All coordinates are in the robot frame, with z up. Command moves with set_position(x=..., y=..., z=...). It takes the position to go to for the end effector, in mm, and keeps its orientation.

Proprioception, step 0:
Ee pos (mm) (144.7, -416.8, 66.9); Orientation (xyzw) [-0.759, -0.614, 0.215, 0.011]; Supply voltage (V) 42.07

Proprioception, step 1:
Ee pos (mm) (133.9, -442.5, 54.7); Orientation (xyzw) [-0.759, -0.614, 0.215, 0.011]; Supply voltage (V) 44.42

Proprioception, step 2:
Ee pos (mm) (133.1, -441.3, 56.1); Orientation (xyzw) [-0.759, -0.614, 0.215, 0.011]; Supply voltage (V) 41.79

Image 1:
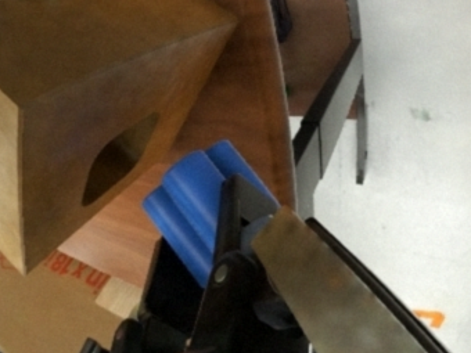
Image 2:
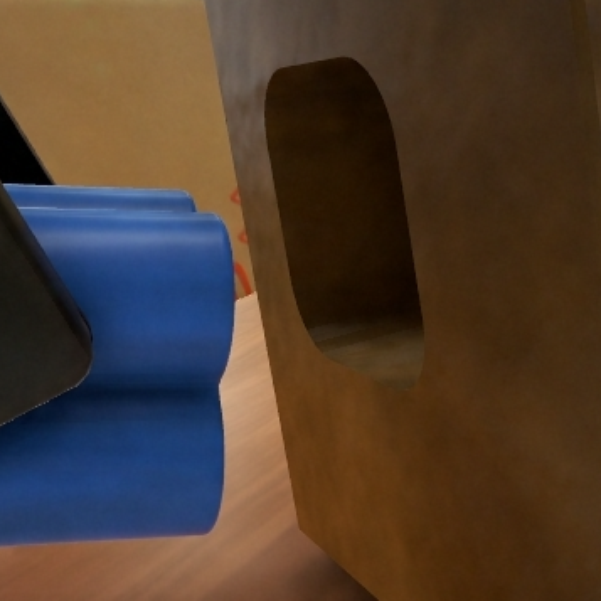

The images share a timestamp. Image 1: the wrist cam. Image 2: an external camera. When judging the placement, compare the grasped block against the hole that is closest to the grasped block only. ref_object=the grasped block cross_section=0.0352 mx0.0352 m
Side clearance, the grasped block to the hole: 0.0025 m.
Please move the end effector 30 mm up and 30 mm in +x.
set_position(x=163.1, y=-441.3, z=86.1)
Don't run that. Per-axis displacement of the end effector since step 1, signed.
(-0.8, 1.2, 1.4)
